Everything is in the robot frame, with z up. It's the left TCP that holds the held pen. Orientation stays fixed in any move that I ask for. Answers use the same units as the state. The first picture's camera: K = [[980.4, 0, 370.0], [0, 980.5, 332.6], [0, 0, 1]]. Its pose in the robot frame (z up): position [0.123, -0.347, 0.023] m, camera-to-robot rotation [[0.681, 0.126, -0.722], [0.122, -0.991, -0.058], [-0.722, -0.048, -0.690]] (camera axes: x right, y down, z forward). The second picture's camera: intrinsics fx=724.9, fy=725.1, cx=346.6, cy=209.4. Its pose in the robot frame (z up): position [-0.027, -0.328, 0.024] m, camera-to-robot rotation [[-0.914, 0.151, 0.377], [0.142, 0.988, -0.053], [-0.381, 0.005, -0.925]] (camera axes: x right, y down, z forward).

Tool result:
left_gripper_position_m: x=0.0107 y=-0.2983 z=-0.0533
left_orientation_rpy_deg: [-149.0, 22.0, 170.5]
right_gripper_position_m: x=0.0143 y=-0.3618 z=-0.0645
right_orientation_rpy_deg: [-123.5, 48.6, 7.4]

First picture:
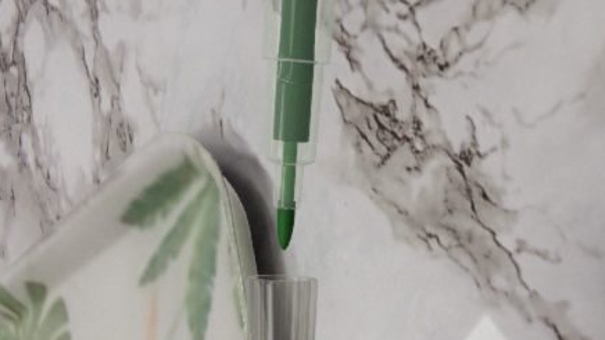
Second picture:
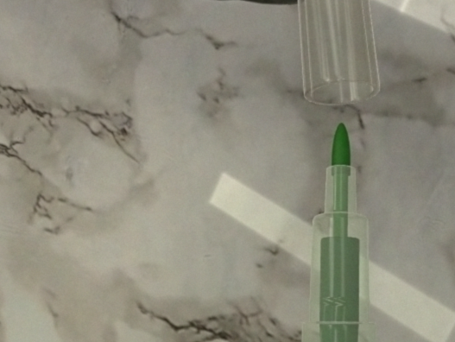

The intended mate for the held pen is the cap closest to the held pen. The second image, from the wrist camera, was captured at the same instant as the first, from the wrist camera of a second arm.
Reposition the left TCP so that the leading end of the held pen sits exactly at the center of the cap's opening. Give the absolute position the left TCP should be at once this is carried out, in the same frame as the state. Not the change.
x=0.0103 y=-0.3024 z=-0.0540

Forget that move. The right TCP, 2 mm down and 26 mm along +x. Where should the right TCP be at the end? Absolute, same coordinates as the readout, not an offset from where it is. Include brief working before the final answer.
Now at x=0.0143 y=-0.3618 z=-0.0645
Move by x=0.0260 y=0.0000 z=-0.0020
x: 0.0143 + 0.0260 = 0.0403
y: -0.3618 + 0.0000 = -0.3618
z: -0.0645 - 0.0020 = -0.0665
Final answer: x=0.0403 y=-0.3618 z=-0.0665
